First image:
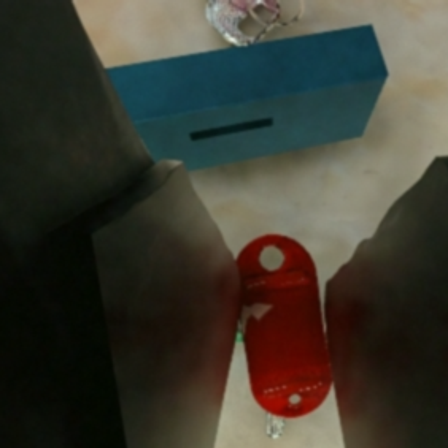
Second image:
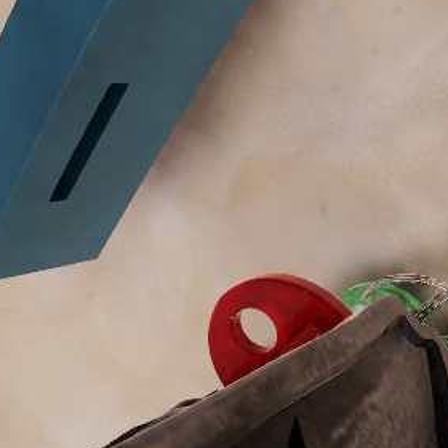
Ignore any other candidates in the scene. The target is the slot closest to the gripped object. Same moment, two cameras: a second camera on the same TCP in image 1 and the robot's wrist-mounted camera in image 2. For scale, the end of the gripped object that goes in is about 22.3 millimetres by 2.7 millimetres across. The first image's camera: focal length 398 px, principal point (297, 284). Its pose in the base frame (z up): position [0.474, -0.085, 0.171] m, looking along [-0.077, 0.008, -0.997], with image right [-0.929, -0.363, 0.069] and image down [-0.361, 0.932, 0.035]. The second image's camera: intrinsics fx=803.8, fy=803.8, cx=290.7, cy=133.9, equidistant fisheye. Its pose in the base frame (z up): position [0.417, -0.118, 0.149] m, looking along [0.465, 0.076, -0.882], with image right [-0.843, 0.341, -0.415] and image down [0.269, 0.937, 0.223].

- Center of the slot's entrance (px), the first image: (232, 129)
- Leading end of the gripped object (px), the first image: (267, 234)
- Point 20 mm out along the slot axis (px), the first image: (248, 194)
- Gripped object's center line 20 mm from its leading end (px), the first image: (279, 309)
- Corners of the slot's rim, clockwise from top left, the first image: (188, 133), (273, 117), (272, 125), (191, 141)
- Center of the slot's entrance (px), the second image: (86, 144)
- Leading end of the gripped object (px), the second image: (224, 293)
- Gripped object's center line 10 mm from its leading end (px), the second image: (278, 347)
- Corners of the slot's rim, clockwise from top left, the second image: (110, 82), (130, 83), (66, 199), (47, 202)
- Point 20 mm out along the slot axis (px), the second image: (164, 237)
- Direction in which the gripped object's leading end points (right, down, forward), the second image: [-0.71, -0.68, 0.19]
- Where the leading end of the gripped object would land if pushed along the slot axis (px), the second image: (87, 133)
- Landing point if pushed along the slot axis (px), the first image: (240, 125)
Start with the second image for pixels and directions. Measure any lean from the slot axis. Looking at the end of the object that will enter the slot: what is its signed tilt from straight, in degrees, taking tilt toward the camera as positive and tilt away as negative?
11.5°
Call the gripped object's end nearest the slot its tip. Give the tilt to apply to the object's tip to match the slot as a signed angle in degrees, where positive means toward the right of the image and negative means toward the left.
+3.1°
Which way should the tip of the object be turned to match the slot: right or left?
Right
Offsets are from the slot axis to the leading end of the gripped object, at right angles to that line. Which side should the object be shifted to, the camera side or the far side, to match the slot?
The far side, 2 mm.
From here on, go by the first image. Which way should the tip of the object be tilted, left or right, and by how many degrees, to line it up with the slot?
Left, 4.9 degrees
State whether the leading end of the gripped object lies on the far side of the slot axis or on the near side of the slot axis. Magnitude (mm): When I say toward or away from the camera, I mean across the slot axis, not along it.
1 mm to the near side
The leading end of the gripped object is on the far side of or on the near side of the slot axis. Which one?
Near side
